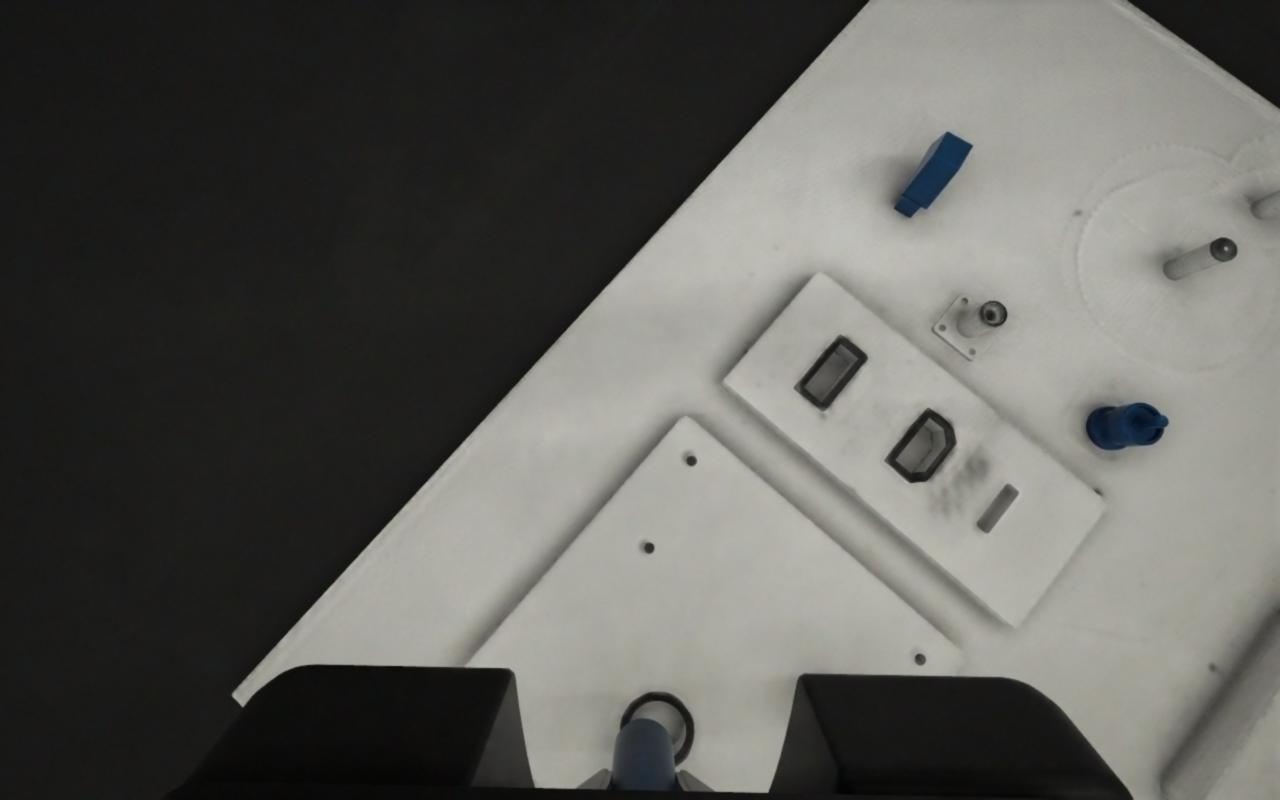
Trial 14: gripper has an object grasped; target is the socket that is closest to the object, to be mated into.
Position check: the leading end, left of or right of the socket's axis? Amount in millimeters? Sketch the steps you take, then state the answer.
Leading end at x=643, y=748, socket at x=657, y=731
Gap along the axis ≈ 13.9 mm
Pushed straight in, it lands at x=643, y=729
Its miss has a component of 14.0 px left
Scale that way ≈ 3.41 px/mm
Offset = 14.0 / 3.41 = 4.1 mm
So: 4.1 mm left

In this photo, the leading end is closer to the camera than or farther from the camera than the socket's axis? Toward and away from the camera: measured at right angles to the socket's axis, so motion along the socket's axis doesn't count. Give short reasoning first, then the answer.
Leading end at x=643, y=748, socket at x=657, y=731
Gap along the axis ≈ 13.9 mm
Pushed straight in, it lands at x=643, y=729
Its miss has a component of 3.5 px closer to the camera
Scale that way ≈ 3.64 px/mm
Offset = 3.5 / 3.64 = 1.0 mm
So: Closer
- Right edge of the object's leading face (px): x=672, y=747
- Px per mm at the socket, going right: 3.4
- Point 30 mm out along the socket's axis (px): x=661, y=779
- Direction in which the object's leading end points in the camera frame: [0.00, 0.13, 0.99]
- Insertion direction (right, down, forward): [0.00, 0.15, 0.99]
